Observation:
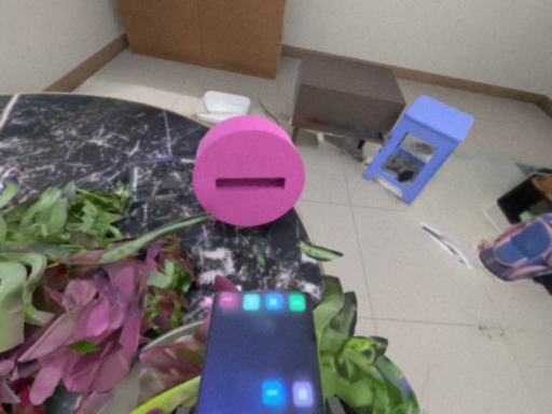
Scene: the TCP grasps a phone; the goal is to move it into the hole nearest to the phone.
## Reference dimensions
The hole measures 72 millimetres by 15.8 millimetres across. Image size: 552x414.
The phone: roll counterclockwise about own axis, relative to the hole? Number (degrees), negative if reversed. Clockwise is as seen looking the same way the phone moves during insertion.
2.9
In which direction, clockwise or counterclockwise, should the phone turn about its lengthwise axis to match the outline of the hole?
Clockwise
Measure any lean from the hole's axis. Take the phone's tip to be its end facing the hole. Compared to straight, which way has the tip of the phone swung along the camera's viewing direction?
Toward the camera
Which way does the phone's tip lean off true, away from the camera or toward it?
Toward
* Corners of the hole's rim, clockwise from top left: [215, 178], [285, 177], [283, 190], [216, 191]
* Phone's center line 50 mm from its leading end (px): [261, 379]
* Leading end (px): [263, 293]
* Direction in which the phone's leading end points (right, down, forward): [-0.02, -0.72, 0.69]
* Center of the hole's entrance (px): [251, 184]
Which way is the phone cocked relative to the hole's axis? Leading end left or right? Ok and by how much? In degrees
Right, 9.8°
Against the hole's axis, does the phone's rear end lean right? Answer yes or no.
No
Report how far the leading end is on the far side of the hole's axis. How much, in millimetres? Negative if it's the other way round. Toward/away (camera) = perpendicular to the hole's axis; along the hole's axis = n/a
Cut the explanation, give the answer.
16.4
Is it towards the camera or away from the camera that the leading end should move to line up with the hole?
Towards
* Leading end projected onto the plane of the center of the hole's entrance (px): [248, 197]
